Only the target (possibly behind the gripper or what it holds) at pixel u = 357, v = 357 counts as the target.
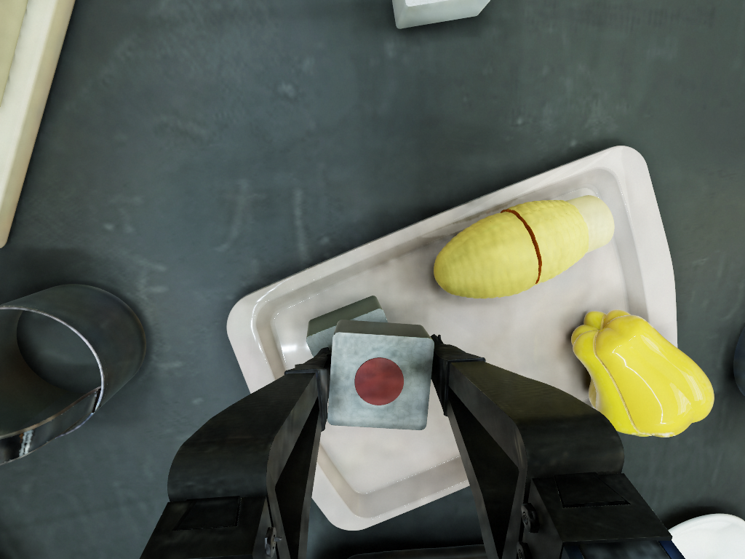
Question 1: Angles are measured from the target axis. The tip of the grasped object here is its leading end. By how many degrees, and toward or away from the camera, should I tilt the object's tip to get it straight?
9 degrees, toward the camera.
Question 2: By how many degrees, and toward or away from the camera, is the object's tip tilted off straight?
9 degrees, away from the camera.
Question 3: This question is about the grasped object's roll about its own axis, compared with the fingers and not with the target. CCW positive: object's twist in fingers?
-7°
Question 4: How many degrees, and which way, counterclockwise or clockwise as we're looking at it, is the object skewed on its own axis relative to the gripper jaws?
7 degrees clockwise
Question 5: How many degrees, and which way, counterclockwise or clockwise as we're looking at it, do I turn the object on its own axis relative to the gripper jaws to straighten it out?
7 degrees counterclockwise
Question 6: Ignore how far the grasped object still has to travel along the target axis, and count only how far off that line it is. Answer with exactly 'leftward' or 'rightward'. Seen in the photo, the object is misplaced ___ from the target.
rightward
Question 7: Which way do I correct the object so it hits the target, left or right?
left
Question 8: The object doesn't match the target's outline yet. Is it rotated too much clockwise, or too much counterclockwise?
It's rotated too much clockwise.
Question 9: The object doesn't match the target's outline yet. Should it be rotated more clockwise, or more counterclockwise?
It should be rotated more counterclockwise.
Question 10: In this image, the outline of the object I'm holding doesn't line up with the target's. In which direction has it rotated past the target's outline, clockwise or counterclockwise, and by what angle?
Clockwise, 25°.
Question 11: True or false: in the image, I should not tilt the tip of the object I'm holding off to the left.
False
